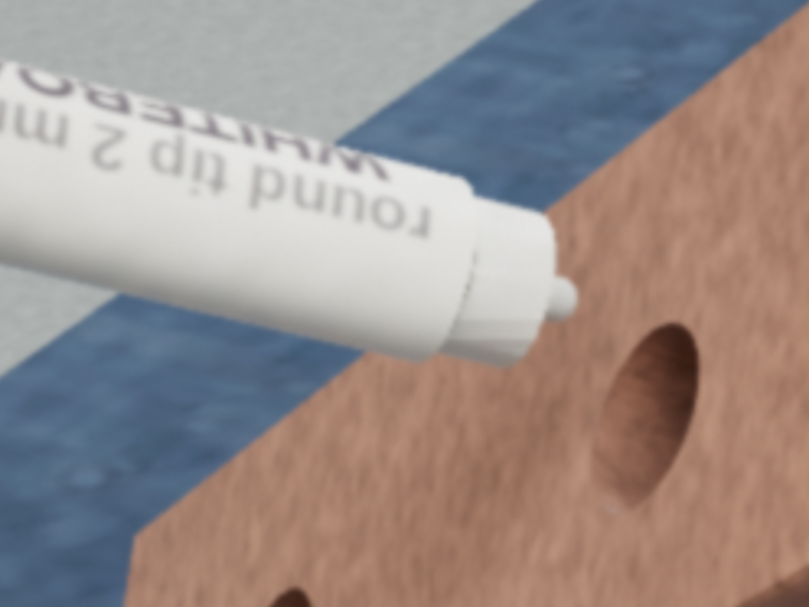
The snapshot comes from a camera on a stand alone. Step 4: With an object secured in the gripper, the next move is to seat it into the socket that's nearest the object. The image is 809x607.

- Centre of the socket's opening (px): (644, 417)
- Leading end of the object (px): (575, 304)
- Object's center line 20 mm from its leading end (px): (360, 251)
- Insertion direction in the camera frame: [0.88, 0.31, 0.37]
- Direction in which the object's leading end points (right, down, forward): [0.92, 0.21, 0.33]
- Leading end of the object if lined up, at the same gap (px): (547, 382)
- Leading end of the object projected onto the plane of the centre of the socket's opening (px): (672, 341)
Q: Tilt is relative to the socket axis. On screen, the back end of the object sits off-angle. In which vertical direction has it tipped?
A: Down
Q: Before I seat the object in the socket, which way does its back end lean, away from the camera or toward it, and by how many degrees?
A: Away from the camera, by 2.2 degrees.
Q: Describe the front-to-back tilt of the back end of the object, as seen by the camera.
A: Leaning away from the camera
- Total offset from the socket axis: 7.0 mm
